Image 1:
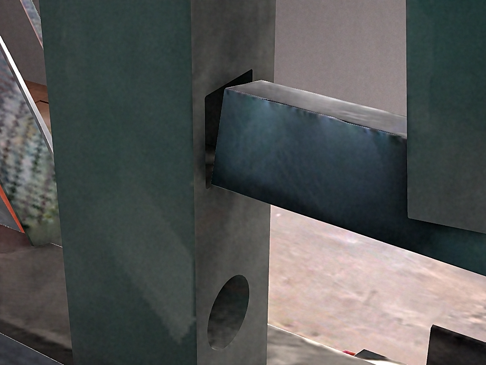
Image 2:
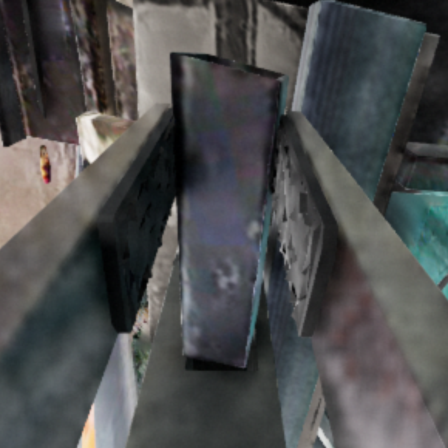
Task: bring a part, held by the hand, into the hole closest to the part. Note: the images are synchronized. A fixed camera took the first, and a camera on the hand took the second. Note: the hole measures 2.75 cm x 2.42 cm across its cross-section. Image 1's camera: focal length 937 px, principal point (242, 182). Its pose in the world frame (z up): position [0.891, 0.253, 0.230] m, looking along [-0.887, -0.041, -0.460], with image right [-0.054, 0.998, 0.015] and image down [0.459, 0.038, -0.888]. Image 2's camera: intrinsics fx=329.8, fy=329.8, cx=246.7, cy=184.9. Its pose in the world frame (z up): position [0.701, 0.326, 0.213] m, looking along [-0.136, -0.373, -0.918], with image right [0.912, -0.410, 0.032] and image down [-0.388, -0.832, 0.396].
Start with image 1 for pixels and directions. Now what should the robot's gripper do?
Twist the part 13 degrees anticlockwise, as seen from its rear end. Then push it straight in.
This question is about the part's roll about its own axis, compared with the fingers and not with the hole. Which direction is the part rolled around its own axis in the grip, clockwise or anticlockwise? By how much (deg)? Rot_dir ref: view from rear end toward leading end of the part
13 degrees clockwise
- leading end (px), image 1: (234, 130)
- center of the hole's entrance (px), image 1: (229, 128)
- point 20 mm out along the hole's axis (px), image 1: (293, 145)
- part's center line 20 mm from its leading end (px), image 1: (299, 149)
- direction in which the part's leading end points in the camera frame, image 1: [-0.85, -0.27, 0.44]
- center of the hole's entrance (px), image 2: (222, 336)
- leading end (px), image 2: (223, 332)
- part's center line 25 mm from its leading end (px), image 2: (226, 275)
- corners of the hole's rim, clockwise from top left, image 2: (193, 308), (253, 309), (258, 371), (184, 370)
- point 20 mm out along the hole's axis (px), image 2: (225, 293)
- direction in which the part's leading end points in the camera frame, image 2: [-0.07, 0.93, 0.37]
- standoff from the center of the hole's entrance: 1.9 mm
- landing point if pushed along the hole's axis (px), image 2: (223, 336)
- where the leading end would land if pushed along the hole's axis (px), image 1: (229, 129)
